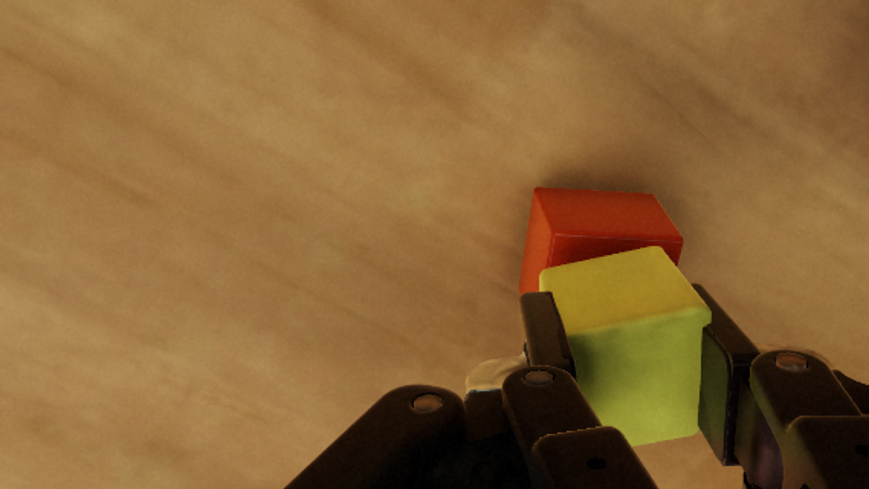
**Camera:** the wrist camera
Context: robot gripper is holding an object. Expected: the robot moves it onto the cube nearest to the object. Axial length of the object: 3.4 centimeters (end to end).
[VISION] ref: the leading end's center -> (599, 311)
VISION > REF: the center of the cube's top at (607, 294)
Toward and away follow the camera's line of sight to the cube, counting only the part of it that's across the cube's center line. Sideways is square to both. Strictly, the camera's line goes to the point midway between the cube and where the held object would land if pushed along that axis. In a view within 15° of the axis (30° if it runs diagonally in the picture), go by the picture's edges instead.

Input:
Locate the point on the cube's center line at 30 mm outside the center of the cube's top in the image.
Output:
(641, 365)

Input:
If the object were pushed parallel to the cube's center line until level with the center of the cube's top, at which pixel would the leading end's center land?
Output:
(590, 291)

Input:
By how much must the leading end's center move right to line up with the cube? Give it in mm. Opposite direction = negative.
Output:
3.6

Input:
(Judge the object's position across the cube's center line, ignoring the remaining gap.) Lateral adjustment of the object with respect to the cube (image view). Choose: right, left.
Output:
Right

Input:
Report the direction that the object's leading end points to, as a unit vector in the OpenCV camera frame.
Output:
[0.00, -0.35, 0.94]

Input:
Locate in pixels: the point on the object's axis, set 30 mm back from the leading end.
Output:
(628, 376)

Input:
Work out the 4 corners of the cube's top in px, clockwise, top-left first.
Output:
(551, 232), (686, 238), (658, 350), (533, 346)

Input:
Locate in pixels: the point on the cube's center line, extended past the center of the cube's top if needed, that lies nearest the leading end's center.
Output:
(617, 314)

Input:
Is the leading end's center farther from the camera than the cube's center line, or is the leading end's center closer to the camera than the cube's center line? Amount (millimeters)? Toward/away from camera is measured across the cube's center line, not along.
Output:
closer, 2.8 mm

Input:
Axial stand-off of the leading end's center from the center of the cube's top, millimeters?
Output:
9.6 mm

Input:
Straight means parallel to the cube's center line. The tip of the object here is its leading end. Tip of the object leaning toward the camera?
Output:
No
